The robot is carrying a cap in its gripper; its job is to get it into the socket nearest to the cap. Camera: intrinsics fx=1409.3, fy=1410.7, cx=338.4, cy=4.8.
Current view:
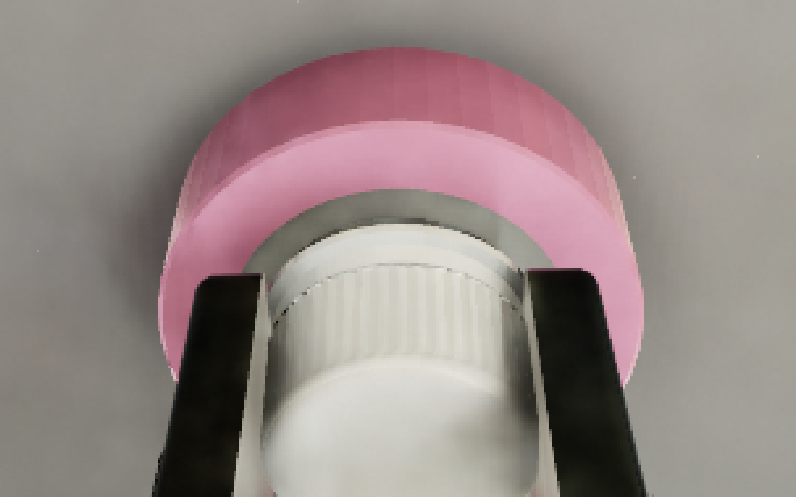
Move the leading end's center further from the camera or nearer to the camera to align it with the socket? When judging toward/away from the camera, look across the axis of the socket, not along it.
Further
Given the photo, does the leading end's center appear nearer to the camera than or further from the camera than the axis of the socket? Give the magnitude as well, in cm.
Nearer, 0.92 cm
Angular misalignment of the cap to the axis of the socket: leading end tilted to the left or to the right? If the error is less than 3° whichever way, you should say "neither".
neither
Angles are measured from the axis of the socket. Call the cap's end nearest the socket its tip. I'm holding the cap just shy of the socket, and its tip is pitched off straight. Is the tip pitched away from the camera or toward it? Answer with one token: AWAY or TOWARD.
TOWARD
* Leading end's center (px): (399, 323)
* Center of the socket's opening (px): (399, 330)
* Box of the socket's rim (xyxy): [262, 217, 537, 433]
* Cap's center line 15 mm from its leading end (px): (402, 450)
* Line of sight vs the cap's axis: 47.7°
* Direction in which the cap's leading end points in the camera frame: [0.02, -0.57, 0.82]
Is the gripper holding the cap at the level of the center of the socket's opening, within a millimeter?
No
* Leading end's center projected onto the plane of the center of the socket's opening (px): (398, 260)
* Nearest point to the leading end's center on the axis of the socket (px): (399, 394)
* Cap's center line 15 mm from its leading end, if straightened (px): (400, 435)
